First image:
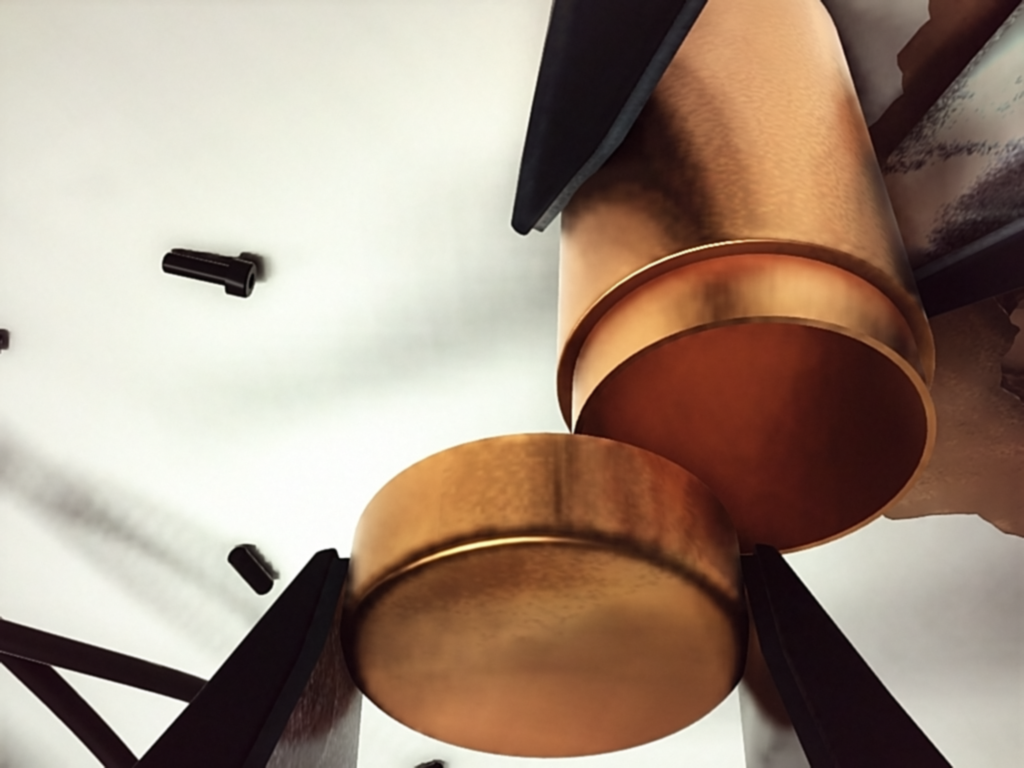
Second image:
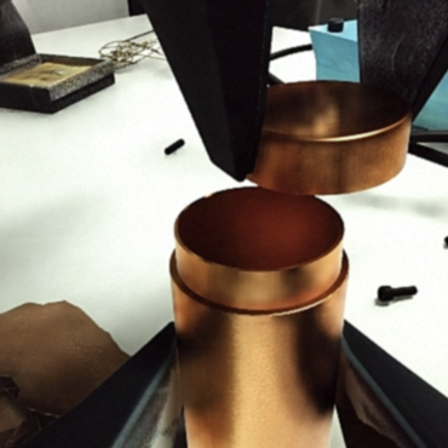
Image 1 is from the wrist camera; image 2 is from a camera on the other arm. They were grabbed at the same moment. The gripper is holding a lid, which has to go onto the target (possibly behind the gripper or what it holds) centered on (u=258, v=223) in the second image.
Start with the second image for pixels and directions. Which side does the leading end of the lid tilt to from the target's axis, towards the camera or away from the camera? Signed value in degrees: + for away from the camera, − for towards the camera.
1
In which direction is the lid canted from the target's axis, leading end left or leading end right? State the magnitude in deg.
right, 1 degree
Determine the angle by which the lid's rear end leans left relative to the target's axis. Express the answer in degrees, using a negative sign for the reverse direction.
1
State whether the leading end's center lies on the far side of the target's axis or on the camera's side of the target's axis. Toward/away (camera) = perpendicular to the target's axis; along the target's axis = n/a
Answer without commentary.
far side
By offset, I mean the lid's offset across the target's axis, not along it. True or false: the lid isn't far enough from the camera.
False
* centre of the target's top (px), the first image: [750, 450]
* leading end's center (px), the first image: [544, 560]
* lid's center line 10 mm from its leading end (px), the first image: [544, 661]
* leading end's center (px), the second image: [316, 156]
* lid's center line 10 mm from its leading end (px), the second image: [318, 106]
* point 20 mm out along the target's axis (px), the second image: [258, 114]
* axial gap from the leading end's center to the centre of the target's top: 6.1 mm
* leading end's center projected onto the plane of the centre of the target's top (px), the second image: [314, 184]
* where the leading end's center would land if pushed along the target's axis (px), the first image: [546, 506]
